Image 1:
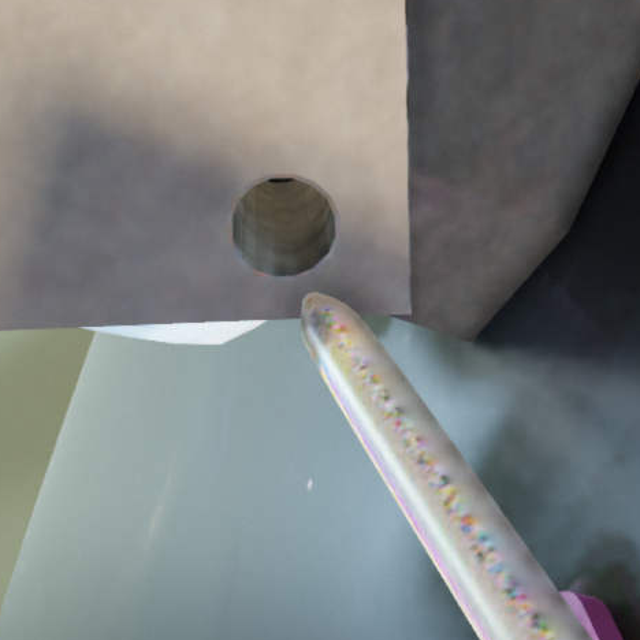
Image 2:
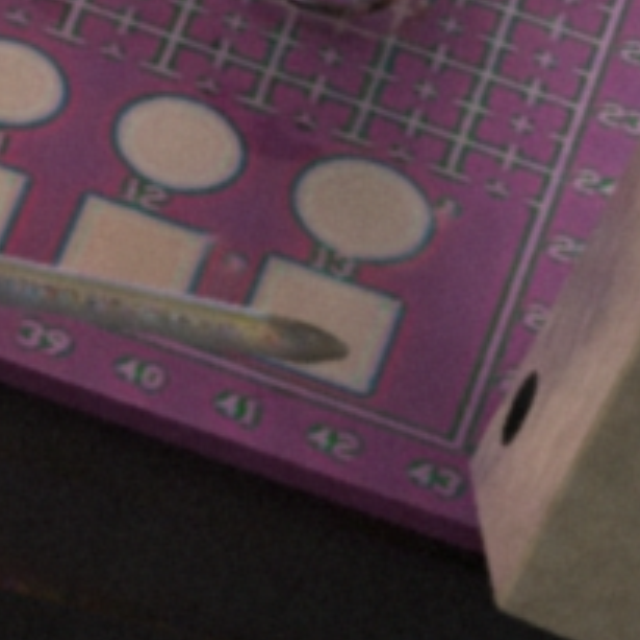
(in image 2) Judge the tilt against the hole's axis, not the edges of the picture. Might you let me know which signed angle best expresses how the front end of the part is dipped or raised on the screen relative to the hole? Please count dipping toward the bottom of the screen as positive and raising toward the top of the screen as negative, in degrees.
-11°
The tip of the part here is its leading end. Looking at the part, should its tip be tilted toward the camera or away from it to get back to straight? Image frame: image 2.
away
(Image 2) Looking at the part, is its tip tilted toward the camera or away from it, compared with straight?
toward
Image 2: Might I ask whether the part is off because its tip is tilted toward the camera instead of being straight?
Yes
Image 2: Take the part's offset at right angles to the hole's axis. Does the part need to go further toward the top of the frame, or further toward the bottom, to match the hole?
Further toward the top
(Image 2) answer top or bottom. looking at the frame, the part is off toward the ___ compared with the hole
bottom
